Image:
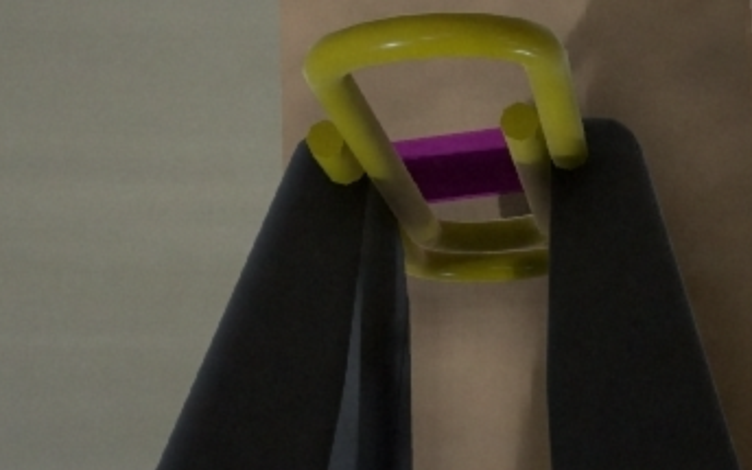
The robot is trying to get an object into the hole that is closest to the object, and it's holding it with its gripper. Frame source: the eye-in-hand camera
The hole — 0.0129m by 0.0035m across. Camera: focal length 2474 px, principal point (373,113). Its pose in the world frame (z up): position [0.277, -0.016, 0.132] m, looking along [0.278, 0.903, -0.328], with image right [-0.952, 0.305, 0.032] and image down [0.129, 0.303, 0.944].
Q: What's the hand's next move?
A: Tilt the object's back end 10° left and 6° up in the image, pivoting on its leading end. Move the object 2.8 mm left and 6.6 mm up in the image. Then push it straight in.
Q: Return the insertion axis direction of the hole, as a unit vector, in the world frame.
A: [0.00, 1.00, 0.00]
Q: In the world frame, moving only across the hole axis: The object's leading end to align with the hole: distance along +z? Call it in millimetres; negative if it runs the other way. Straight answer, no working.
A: -6.6
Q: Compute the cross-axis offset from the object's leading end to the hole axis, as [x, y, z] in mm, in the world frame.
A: [2.6, 0.0, -6.6]
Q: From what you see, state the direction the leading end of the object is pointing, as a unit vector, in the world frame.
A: [0.18, 0.98, -0.11]
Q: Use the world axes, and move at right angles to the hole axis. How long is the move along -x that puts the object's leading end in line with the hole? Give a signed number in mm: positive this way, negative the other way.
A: -2.6
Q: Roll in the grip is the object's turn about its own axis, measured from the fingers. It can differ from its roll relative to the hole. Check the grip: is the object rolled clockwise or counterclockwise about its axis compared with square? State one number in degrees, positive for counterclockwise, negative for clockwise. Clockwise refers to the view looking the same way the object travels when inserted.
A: 2
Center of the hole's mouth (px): (465,165)
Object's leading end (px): (508,268)
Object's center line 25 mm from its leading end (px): (465,178)
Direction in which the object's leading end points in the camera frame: [0.13, 0.22, 0.97]
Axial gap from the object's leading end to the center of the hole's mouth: 1.9 mm
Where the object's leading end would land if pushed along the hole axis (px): (517,276)
